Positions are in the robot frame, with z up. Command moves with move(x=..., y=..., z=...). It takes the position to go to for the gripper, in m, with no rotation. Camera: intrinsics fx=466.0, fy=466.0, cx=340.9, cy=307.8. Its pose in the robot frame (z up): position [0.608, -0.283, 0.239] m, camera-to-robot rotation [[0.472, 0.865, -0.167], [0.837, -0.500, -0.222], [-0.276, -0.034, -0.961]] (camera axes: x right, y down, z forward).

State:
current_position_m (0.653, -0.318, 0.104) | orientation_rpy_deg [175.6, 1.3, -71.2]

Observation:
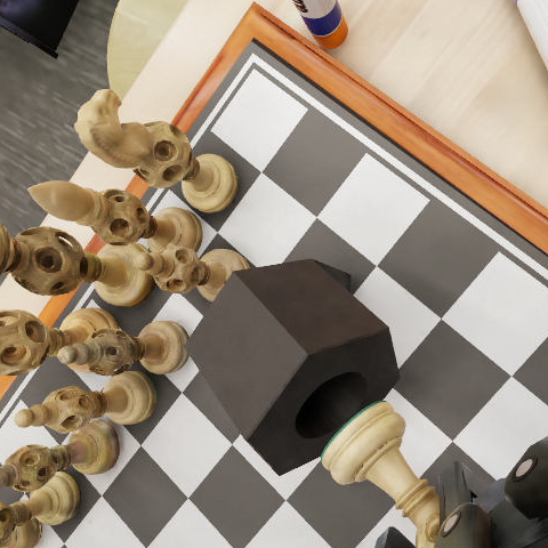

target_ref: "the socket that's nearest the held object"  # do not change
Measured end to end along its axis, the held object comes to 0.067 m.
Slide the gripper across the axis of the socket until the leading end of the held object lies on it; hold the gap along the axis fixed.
move(x=0.653, y=-0.318, z=0.103)
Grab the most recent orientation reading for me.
[175.6, 1.3, -71.2]
